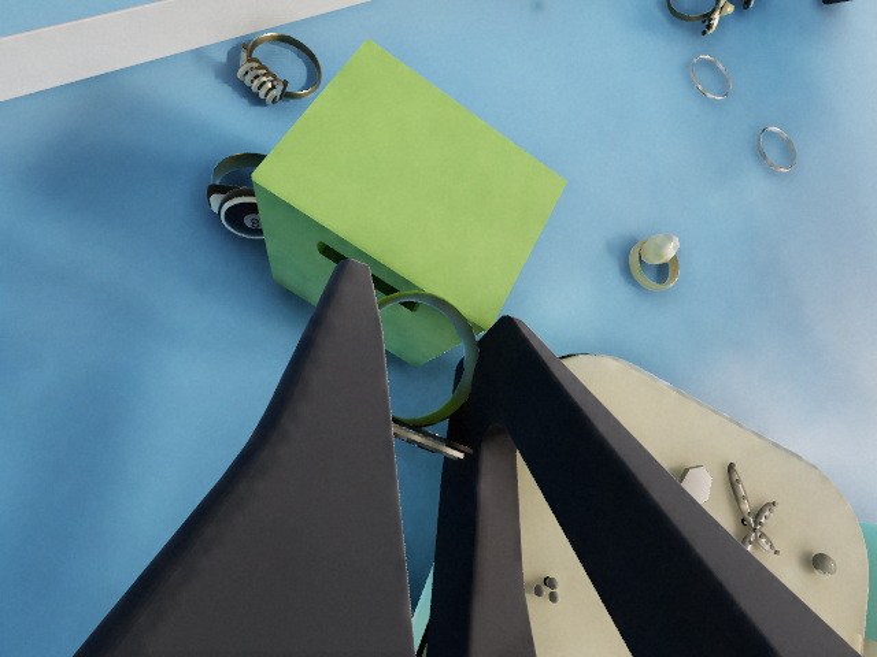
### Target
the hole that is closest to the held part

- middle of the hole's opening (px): (368, 278)
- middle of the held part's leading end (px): (439, 297)
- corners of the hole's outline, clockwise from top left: (317, 238), (422, 305), (414, 313), (316, 251)
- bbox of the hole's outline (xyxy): [316, 238, 422, 313]
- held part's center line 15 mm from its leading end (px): (401, 391)
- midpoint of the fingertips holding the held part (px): (418, 318)
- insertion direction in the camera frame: [0.47, -0.82, 0.32]
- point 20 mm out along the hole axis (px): (304, 376)
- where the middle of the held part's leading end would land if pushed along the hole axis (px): (443, 290)
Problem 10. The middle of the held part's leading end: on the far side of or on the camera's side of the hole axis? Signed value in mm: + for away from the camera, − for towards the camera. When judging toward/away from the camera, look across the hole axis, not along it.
-13.0
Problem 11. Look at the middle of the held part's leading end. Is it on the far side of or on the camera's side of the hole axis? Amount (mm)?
camera's side, 13.0 mm
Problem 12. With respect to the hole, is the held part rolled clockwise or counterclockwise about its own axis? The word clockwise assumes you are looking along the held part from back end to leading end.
clockwise
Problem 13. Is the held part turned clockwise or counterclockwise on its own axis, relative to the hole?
clockwise
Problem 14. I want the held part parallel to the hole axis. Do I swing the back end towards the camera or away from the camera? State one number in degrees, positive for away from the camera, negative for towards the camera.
-5
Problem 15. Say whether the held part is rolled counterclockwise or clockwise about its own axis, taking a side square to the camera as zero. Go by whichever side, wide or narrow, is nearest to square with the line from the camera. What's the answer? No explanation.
clockwise
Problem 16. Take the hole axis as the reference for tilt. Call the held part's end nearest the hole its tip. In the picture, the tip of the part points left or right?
left
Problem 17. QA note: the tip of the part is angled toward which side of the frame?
Left
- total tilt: 10 degrees
